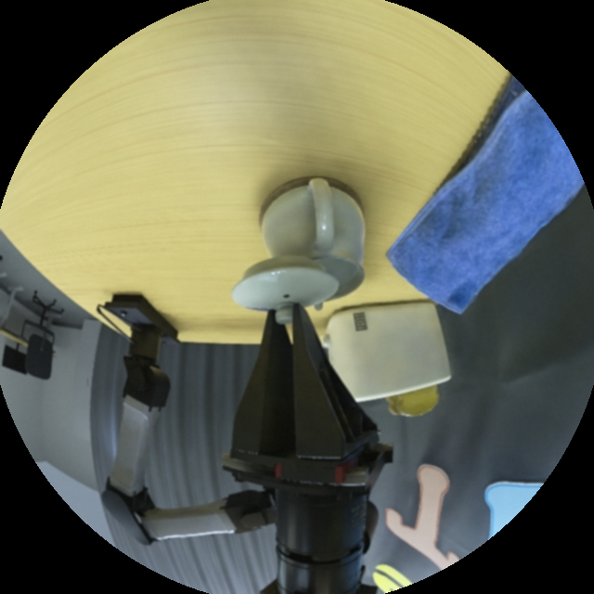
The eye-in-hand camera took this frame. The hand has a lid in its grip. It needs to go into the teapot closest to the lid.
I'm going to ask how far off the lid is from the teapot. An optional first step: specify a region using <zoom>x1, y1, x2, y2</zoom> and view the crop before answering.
<zoom>40, 80, 380, 420</zoom>
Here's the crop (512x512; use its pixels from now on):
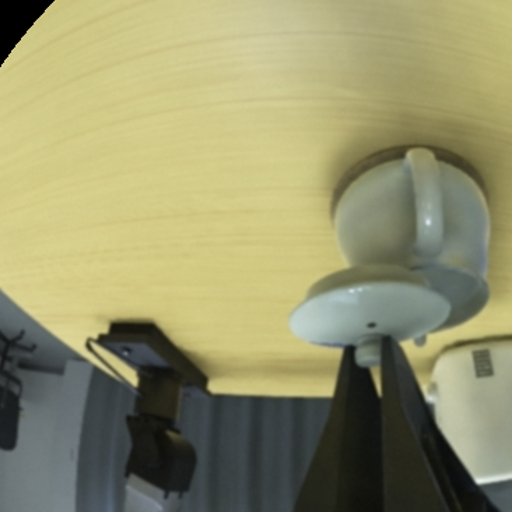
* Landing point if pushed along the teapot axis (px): [367, 287]
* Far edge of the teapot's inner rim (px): [423, 333]
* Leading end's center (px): [367, 296]
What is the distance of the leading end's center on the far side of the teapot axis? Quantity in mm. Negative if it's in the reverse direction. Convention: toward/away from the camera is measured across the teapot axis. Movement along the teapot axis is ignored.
-20.5
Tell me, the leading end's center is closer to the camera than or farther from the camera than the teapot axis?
Closer
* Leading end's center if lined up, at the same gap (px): [425, 314]
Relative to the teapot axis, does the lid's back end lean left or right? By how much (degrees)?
2.3° right
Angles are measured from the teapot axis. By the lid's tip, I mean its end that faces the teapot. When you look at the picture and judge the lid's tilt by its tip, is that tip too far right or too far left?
The tip is too far left.
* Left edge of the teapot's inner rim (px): [362, 312]
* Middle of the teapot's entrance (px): [424, 306]
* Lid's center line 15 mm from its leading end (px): [371, 331]
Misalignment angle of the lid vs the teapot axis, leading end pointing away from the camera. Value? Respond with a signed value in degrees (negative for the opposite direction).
-6.6
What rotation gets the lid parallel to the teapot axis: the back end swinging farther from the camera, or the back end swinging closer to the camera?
Closer
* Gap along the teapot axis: 4.5 mm
